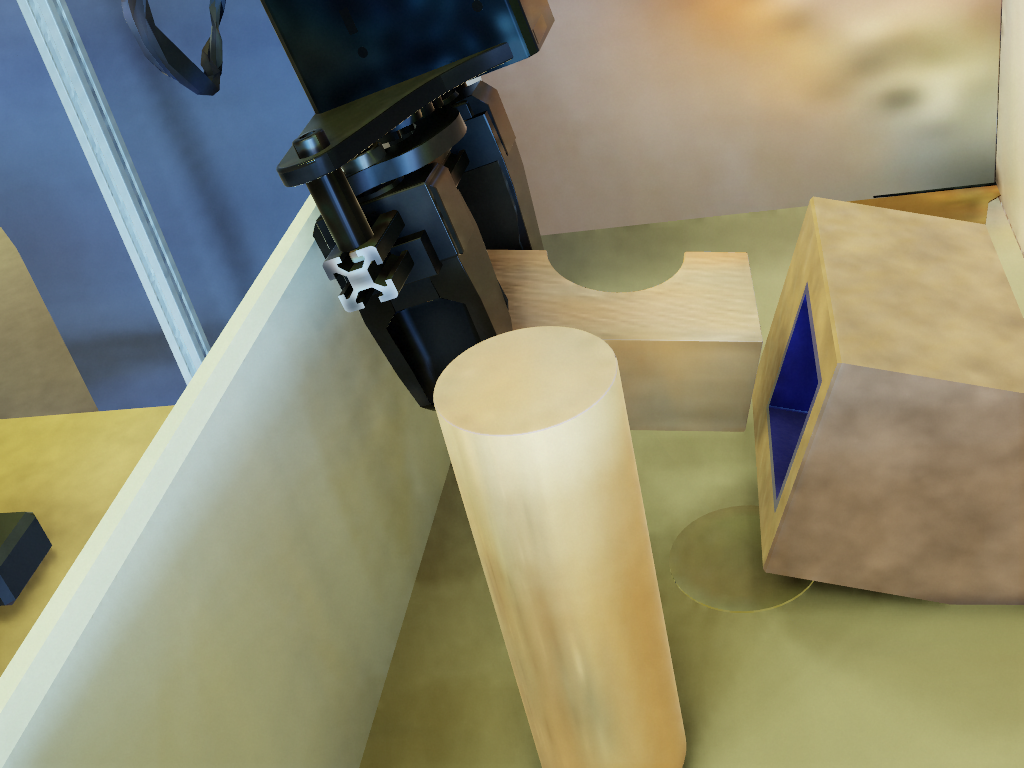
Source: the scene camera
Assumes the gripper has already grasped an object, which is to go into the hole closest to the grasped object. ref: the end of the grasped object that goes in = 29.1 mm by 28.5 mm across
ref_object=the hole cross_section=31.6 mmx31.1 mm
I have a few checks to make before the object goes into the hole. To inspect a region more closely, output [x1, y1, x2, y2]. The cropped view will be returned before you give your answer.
[380, 130, 830, 580]
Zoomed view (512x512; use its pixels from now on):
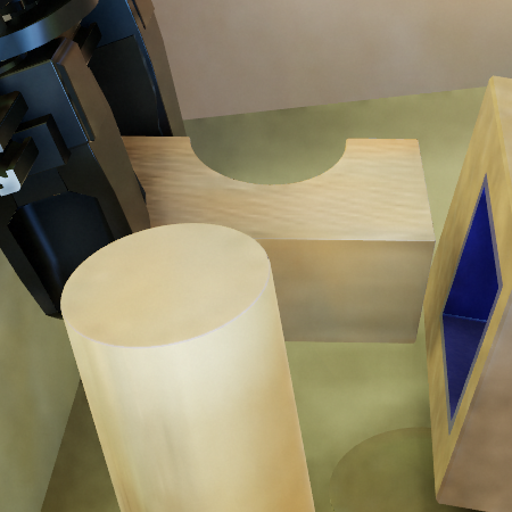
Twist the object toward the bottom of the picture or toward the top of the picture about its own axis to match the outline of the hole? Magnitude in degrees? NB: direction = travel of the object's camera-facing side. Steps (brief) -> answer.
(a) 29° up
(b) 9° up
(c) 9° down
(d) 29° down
Across its leading end, its midline runs from [407, 291] to [426, 187]
Matched to the hole, that would run from [408, 298] to [425, 180]
So it's rolled about 9° toward the bottom of the picture
Final answer: b
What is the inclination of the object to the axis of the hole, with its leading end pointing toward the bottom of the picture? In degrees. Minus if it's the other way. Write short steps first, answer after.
Leading end at [416, 241]
30 mm back along its center line: [264, 240]
If it were straight, that would be at [267, 216]
The difference has a component of 23.6 px toward the bottom of the picture
At about 5.04 px/mm, that's 23.6 / 5.04 = 4.7 mm
Its tail end leans asin(4.7 / 30) = 9° that way, so its leading end points toward the top of the picture
Final answer: -9
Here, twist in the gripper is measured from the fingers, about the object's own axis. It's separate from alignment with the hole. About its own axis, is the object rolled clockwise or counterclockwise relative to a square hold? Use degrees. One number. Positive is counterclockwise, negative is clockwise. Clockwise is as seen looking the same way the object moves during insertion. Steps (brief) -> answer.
Across its leading end, its midline runs from [407, 291] to [426, 187]
Square in the fingers, that would run from [410, 303] to [424, 176]
So it's rolled about 16° clockwise
Final answer: -16
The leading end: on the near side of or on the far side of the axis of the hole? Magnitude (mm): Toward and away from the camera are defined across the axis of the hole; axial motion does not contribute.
Far side, 18.8 mm
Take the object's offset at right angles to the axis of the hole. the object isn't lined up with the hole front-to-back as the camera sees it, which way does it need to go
forward, toward the camera
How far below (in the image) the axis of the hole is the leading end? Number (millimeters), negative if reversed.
-9.9
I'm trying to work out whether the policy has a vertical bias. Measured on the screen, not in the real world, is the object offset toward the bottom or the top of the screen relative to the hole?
Top
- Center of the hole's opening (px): [467, 302]
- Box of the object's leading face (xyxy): [400, 138, 436, 344]
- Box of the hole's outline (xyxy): [442, 185, 498, 422]
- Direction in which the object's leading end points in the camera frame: [1.00, 0.01, -0.03]
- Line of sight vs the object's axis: 80°
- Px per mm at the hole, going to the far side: 1.2
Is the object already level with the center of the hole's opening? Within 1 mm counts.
No
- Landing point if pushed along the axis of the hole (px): [457, 248]
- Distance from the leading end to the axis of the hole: 21.2 mm
